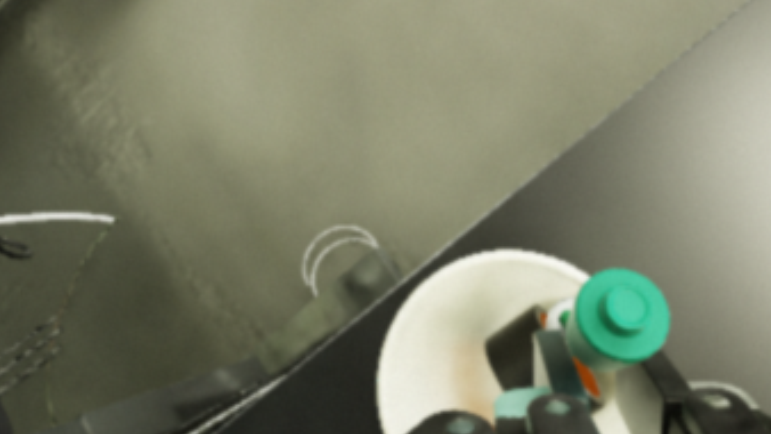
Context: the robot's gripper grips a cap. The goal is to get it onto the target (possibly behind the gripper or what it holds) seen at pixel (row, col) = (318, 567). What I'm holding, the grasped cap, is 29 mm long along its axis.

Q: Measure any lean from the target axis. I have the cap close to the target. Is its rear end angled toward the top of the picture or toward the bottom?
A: Top
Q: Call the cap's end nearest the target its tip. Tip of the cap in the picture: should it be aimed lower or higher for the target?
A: higher
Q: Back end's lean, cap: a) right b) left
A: a
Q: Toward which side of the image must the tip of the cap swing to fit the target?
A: Right
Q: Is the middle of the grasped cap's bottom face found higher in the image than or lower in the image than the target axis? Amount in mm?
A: Lower, 2.9 mm
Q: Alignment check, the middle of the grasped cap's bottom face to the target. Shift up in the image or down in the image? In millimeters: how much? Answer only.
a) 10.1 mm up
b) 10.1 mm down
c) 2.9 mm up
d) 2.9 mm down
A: c
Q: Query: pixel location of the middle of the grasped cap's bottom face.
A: (600,336)
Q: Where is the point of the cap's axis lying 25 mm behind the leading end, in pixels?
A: (624,307)
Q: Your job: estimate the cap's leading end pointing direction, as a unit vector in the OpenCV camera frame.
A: [0.00, 0.32, 0.95]
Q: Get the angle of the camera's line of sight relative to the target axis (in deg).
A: 8.7°
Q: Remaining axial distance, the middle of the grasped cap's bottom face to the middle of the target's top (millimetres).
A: Hard to tell when looking along the axis: about 4 to 23 mm. A look from the side would help.
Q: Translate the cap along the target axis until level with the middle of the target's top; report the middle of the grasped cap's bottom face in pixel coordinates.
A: (607,331)
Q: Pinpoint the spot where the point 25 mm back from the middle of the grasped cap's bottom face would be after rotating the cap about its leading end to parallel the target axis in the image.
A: (588,346)
